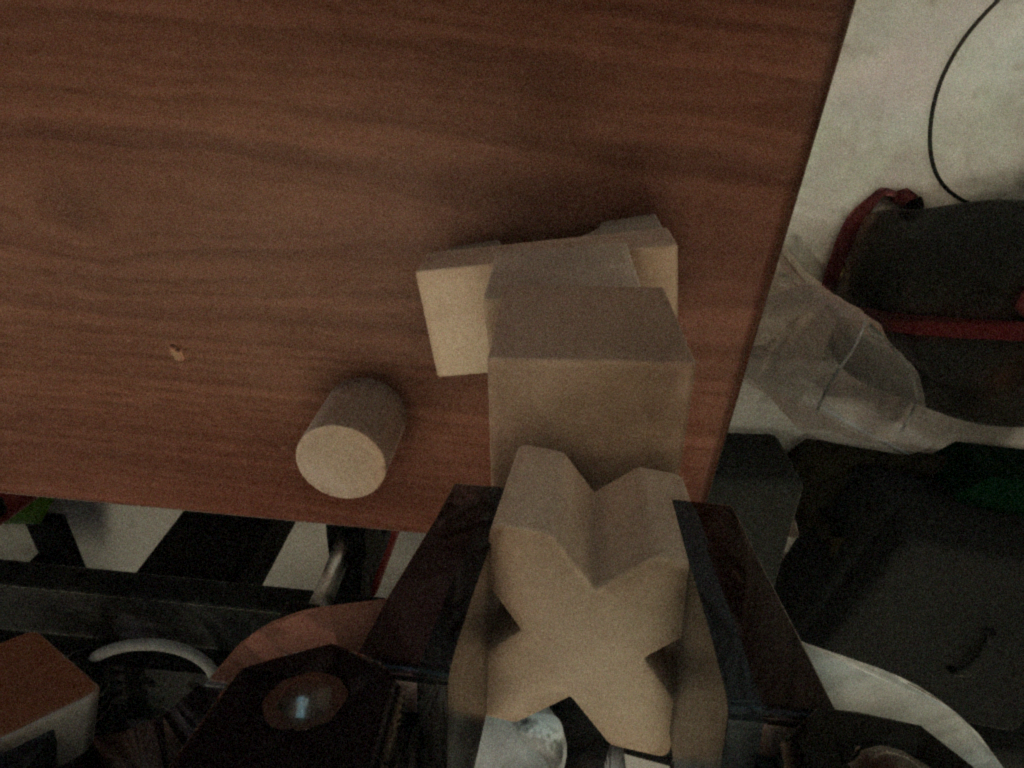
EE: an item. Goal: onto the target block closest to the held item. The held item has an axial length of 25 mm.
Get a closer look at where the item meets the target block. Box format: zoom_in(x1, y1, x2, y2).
zoom_in(434, 178, 1024, 768)
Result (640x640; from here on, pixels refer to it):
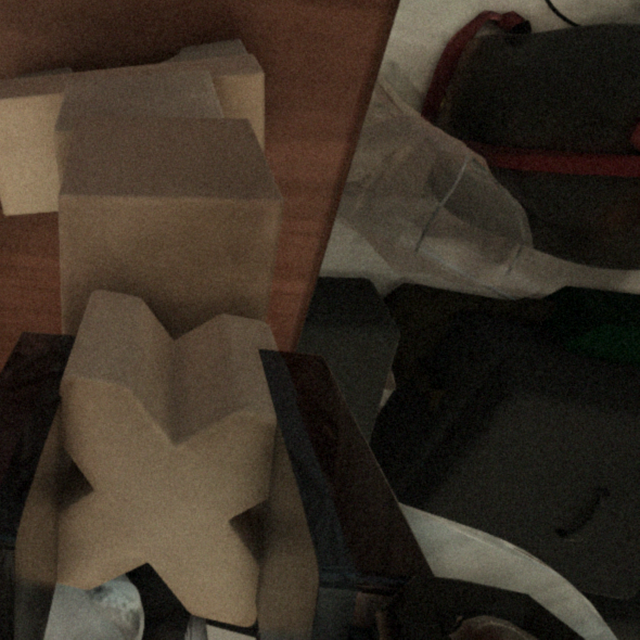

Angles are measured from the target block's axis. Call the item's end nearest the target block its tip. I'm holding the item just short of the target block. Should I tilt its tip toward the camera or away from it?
Toward the camera.

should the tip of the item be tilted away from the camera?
no

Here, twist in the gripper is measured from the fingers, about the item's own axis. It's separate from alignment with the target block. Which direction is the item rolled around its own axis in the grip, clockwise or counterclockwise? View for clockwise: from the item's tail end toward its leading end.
clockwise

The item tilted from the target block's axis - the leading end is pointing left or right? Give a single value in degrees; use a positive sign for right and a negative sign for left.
2.2

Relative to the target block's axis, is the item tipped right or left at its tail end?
left

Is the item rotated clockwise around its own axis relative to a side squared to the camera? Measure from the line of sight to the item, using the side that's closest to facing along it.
yes

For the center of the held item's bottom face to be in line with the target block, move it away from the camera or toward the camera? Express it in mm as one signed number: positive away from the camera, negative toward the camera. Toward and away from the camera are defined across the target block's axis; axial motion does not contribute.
-10.0

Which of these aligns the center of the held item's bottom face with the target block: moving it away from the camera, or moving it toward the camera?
toward

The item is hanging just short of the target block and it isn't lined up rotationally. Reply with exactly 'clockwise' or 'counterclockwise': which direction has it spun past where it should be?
clockwise

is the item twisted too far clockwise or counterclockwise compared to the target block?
clockwise

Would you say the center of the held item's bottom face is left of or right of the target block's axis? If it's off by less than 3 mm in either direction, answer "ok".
ok

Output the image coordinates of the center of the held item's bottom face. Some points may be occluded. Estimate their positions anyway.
[163, 385]

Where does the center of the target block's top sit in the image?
[164, 290]

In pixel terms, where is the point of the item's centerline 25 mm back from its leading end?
[160, 506]

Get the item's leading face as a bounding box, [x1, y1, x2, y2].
[65, 286, 271, 480]

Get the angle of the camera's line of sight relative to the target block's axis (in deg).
35.6 degrees

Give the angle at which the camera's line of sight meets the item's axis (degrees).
27.4 degrees

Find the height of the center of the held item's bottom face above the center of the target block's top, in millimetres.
8.1 mm

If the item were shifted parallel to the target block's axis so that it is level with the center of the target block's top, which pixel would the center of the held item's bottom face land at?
[161, 346]
